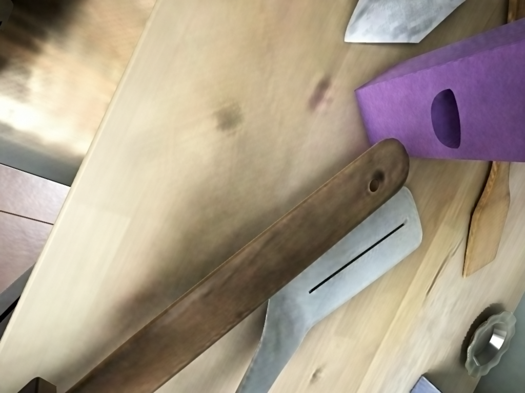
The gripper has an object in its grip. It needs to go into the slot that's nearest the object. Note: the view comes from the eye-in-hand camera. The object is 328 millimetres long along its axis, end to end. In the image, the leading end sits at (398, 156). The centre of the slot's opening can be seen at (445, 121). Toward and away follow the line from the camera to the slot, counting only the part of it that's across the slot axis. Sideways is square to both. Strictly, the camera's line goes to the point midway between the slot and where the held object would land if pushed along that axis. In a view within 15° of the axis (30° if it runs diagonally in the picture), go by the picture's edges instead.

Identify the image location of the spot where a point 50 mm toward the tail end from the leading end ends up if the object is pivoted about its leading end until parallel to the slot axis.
(322, 215)

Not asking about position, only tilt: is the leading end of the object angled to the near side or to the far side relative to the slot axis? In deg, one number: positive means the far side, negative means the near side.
1

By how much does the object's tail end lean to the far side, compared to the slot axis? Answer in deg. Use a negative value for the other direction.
-1

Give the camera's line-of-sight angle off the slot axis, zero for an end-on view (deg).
37°

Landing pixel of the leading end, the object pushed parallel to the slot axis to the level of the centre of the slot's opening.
(430, 132)

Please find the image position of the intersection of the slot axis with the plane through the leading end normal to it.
(411, 146)

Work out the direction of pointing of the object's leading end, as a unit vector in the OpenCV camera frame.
[0.79, -0.56, 0.24]

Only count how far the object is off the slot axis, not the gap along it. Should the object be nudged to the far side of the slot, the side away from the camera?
No

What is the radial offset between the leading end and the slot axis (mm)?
9.3 mm
